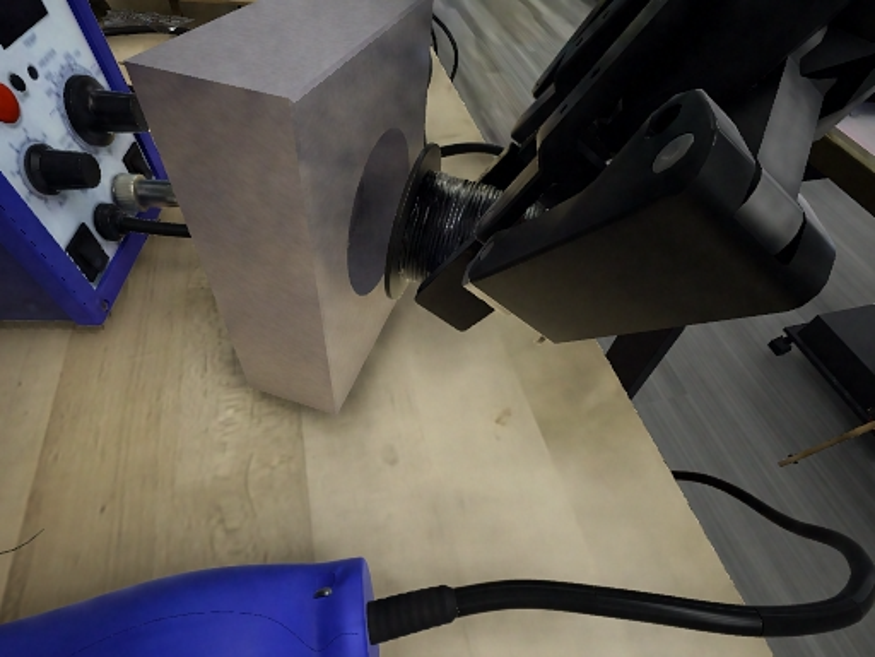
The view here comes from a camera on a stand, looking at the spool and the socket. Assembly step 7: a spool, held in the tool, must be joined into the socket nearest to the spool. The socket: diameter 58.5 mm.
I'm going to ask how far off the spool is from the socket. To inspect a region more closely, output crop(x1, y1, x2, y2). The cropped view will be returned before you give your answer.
crop(250, 70, 520, 340)
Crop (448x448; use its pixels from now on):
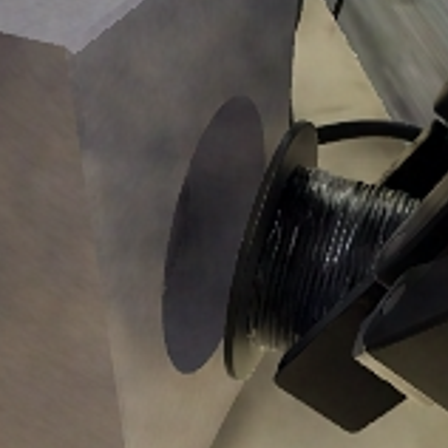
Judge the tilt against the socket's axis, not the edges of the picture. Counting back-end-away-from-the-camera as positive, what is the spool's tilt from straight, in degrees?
2 degrees
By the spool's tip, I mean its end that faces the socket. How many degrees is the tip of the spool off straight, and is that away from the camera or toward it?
2°, toward the camera
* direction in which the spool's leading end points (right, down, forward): [-0.95, -0.30, 0.08]
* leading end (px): [269, 254]
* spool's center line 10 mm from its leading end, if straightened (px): [314, 266]
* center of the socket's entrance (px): [219, 241]
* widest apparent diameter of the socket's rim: 284 px
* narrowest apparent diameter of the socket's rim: 86 px
